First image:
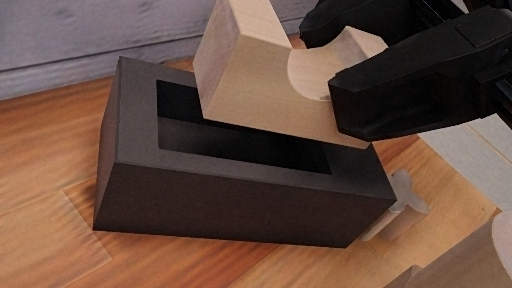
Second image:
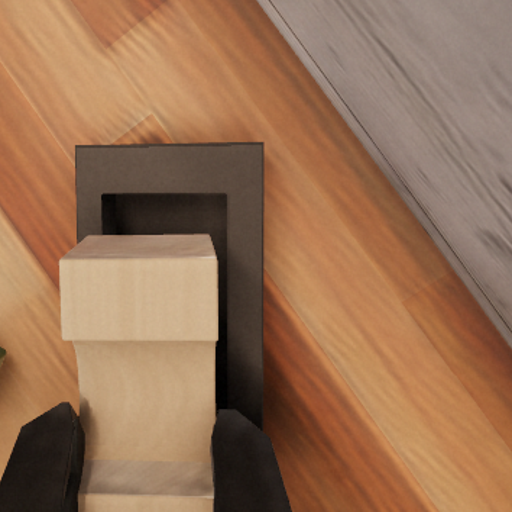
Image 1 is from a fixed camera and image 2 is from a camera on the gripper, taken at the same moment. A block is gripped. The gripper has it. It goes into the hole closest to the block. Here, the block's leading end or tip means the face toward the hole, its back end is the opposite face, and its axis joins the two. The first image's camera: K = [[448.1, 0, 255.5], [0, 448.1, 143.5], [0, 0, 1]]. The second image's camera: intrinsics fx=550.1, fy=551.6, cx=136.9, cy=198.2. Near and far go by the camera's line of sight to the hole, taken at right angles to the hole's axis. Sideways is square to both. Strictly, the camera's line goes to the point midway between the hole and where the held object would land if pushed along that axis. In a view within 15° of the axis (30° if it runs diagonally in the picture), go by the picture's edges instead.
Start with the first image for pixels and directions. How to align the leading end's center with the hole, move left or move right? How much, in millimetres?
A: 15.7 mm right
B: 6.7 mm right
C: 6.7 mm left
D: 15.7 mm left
C

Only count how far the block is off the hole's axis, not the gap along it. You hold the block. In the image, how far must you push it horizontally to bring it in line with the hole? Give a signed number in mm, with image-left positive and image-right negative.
+6.7 mm

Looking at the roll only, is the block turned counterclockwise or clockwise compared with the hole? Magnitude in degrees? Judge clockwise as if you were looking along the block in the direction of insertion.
1 degree counterclockwise

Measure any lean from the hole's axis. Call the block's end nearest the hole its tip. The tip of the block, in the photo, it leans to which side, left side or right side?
right

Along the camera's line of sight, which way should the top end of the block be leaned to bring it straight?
Toward the camera

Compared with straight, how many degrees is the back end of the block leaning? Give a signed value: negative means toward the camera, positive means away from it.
+5°

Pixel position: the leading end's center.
(280,107)

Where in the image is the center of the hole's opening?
(245,127)

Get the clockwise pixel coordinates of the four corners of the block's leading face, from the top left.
(191,63), (337,99), (365,150), (202,119)

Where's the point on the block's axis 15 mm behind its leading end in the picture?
(300,72)

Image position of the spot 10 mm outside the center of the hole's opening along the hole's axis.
(257,108)

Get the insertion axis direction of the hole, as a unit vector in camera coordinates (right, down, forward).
[-0.40, 0.65, 0.65]

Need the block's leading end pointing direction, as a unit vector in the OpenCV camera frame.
[-0.40, 0.71, 0.58]

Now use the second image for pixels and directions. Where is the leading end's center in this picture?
(150,360)

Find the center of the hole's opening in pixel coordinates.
(164,315)

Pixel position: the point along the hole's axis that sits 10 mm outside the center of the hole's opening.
(158,327)

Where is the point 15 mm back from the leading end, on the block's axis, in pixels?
(146,386)

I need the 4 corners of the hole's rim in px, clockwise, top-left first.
(101,193), (227,193), (227,439), (105,430)

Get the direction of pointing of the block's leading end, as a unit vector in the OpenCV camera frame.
[0.09, -0.08, 0.99]

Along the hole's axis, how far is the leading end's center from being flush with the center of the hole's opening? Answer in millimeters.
13.7 mm

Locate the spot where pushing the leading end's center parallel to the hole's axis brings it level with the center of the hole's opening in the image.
(158,341)

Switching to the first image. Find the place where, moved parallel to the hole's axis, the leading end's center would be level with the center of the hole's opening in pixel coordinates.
(263,134)
